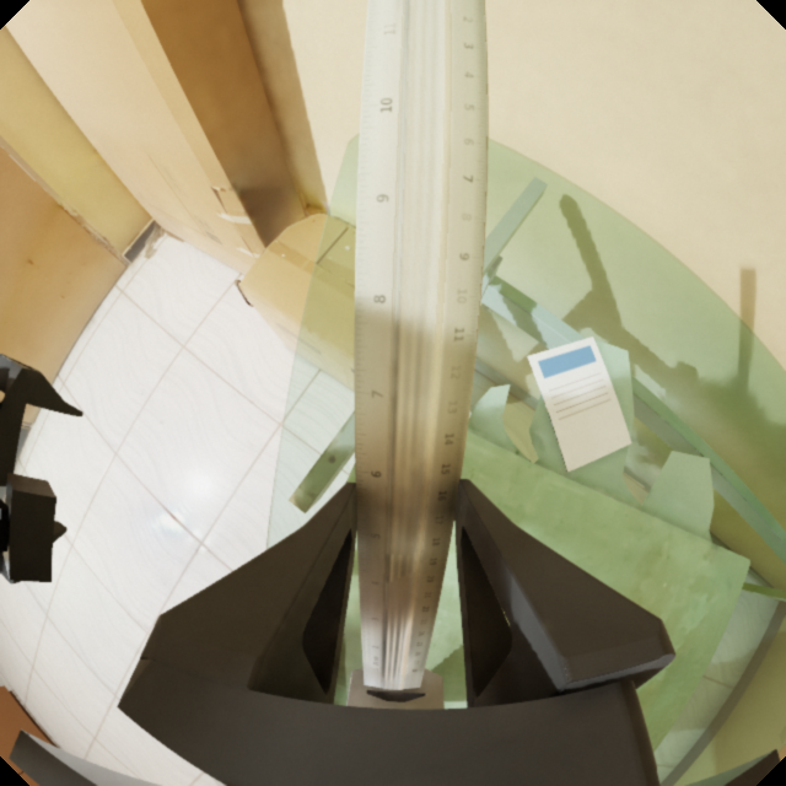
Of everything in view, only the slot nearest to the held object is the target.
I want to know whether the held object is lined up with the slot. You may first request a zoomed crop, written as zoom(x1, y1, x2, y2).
zoom(320, 580, 490, 750)
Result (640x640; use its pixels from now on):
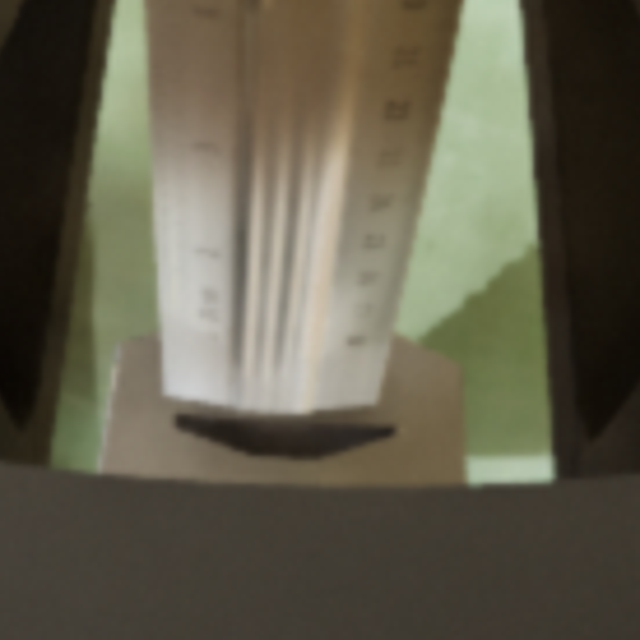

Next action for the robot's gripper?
Tilt the held object's back end 2° away from the viewer, pivoting on its leading end. Shift the held object 3.1 mm to the right. Then guide it straight in.

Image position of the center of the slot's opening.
(285, 439)

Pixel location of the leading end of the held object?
(270, 404)

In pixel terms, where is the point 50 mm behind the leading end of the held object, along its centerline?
(283, 259)

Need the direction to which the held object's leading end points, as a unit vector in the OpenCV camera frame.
[-0.03, 0.93, 0.36]

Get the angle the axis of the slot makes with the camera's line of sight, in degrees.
24°

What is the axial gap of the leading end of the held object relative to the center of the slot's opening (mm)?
14.7 mm

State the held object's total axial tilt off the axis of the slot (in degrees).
3°
